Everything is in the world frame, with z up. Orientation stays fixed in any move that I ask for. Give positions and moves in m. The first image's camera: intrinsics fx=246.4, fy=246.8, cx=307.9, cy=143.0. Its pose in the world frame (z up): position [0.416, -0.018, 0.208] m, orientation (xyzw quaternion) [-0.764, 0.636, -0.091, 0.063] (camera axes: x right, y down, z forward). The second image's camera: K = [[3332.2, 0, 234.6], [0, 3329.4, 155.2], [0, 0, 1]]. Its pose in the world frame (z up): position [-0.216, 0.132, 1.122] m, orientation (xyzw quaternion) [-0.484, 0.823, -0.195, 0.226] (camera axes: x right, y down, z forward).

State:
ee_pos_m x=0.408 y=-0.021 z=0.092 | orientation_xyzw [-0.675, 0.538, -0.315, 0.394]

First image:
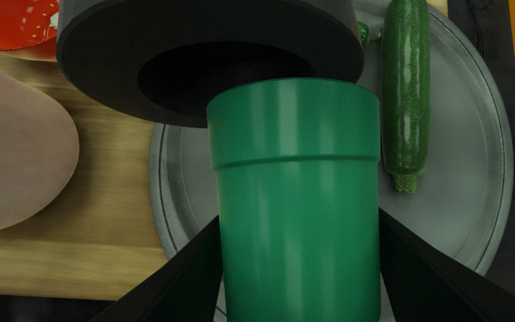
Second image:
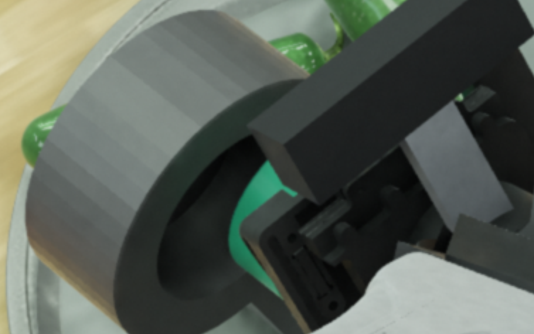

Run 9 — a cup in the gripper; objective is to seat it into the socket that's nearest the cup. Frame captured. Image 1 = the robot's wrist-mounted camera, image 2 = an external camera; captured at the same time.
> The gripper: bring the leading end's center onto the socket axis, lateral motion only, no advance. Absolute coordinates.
x=0.400 y=0.003 z=0.092

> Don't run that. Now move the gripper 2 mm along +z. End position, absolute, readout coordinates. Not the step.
x=0.408 y=-0.021 z=0.094

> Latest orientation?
[-0.675, 0.538, -0.315, 0.394]
